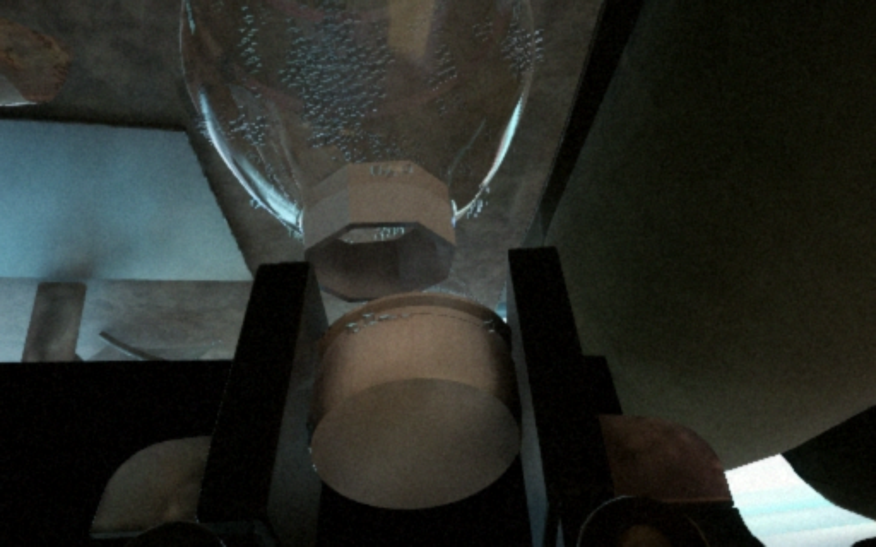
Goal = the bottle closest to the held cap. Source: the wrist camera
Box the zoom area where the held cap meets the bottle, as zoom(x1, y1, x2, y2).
zoom(300, 150, 670, 520)
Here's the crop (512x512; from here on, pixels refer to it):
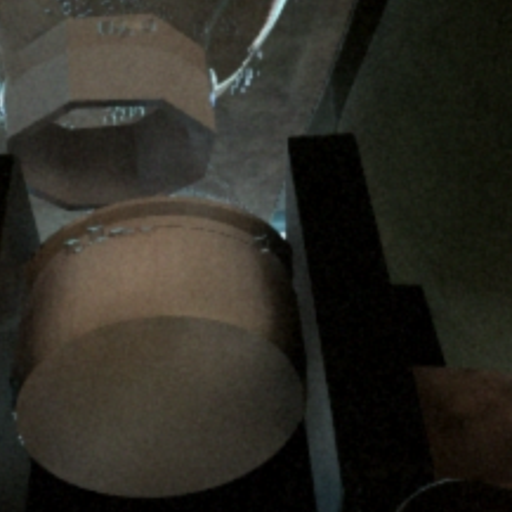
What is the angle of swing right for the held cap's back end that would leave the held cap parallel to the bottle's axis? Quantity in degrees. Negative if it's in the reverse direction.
2
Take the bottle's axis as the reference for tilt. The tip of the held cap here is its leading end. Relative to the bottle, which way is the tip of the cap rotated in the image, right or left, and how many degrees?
Right, 2 degrees
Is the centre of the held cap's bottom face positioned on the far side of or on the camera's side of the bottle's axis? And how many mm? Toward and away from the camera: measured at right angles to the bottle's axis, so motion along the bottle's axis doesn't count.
camera's side, 1 mm
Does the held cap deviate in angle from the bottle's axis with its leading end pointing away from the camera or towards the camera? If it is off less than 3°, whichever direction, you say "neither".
away
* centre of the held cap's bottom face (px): (161, 305)
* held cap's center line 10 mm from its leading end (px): (166, 381)
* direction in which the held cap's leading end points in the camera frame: [-0.08, -0.62, 0.78]
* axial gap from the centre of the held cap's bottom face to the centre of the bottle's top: 19 mm
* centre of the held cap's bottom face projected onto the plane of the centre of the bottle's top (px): (144, 153)
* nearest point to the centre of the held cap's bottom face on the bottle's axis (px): (124, 311)
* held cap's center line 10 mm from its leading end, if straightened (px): (171, 399)
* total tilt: 20°
